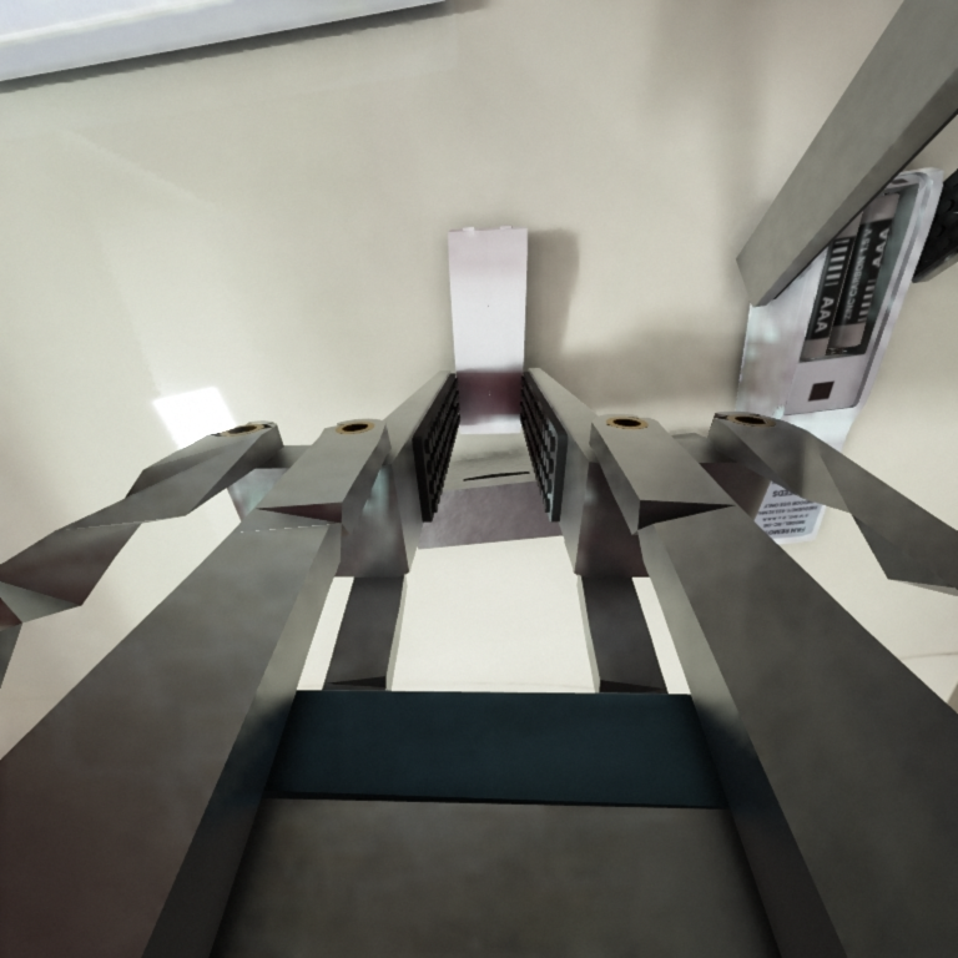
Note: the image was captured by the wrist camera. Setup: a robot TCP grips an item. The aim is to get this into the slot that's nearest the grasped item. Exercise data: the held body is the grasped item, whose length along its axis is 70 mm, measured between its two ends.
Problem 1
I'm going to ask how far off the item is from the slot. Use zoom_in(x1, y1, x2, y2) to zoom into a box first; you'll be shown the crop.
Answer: zoom_in(340, 170, 680, 510)
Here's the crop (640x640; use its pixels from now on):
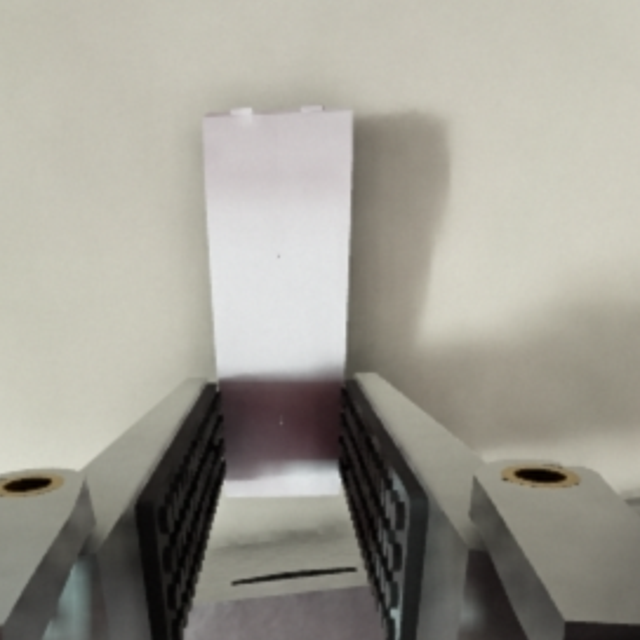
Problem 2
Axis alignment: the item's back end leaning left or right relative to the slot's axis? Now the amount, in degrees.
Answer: 6° right
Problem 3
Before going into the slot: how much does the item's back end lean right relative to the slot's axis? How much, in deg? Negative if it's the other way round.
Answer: 6
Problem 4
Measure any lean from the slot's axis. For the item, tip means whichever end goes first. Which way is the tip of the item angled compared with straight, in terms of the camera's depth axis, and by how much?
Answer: Away from the camera, 8°
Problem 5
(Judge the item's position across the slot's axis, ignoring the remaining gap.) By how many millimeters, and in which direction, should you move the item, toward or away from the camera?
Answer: 14.9 mm toward the camera
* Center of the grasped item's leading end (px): [282, 494]
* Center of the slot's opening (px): [293, 574]
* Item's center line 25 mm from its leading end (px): [280, 379]
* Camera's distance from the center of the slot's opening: 13.0 cm
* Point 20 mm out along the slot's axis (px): [281, 481]
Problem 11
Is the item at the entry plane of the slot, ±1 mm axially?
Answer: No
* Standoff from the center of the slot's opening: 13.8 mm
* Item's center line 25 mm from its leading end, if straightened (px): [267, 378]
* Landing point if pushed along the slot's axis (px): [289, 552]
